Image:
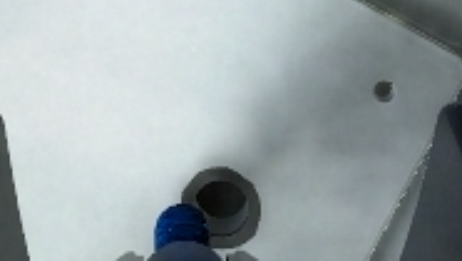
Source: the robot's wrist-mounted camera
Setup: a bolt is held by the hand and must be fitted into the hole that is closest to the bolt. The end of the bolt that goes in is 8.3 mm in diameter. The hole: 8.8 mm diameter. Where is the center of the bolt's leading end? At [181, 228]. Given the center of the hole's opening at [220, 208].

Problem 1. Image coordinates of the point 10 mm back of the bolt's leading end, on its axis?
[183, 255]
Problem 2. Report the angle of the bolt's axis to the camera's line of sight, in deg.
22
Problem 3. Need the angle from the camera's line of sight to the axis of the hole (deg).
16
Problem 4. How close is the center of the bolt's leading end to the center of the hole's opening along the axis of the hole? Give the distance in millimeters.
4.2 mm
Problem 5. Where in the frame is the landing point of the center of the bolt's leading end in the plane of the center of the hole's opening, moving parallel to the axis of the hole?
[183, 220]
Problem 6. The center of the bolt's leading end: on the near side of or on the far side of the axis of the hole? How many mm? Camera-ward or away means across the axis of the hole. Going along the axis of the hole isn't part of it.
2.4 mm to the far side
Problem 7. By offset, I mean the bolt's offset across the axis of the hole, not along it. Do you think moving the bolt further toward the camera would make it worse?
No
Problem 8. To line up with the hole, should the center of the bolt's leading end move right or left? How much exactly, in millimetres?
5.7 mm right
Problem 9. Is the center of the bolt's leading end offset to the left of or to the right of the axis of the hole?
Left
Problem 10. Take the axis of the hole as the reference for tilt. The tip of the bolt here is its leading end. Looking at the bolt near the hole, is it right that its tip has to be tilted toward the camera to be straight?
No
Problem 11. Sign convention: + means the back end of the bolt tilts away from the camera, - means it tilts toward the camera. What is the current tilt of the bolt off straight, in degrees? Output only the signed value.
+4
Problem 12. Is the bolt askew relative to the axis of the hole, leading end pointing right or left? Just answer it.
Left
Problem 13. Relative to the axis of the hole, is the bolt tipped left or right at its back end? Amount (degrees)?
4° right
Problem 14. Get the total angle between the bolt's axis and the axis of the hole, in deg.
6
